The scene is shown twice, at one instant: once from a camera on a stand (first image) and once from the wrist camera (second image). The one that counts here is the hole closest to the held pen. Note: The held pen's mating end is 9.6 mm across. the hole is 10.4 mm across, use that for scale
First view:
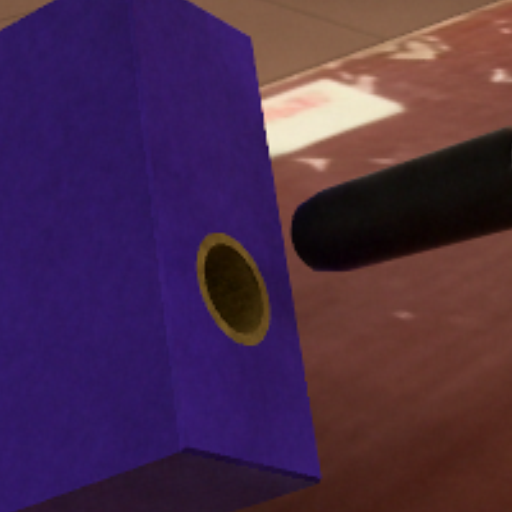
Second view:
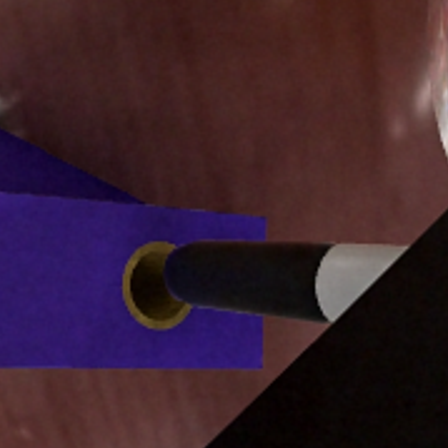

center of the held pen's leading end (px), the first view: [307, 239]
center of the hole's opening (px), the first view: [234, 288]
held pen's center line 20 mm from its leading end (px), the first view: [463, 192]
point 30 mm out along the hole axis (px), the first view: [469, 190]
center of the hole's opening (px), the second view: [160, 285]
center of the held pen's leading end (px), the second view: [180, 272]
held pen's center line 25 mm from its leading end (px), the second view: [316, 281]
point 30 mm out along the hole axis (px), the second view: [293, 283]
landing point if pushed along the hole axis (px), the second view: [143, 273]
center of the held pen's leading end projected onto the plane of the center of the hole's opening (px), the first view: [239, 267]
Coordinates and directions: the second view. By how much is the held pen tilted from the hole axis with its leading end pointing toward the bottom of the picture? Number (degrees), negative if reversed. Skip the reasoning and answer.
-3.8
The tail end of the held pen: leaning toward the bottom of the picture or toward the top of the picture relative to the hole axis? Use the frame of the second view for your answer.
down
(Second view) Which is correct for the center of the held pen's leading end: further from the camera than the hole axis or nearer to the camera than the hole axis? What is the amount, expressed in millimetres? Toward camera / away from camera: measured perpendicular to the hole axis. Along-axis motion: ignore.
nearer, 2.8 mm
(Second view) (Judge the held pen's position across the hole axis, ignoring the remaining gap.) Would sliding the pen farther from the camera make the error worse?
No
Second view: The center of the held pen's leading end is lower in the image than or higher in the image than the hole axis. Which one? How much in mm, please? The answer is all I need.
higher, 1.8 mm
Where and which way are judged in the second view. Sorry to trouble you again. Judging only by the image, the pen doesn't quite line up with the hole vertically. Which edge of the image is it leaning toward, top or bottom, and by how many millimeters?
Top, 1.8 mm
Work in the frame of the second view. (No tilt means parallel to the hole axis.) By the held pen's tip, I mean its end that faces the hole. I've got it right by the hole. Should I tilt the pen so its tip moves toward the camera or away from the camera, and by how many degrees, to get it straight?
Tip away from the camera, 7.1°
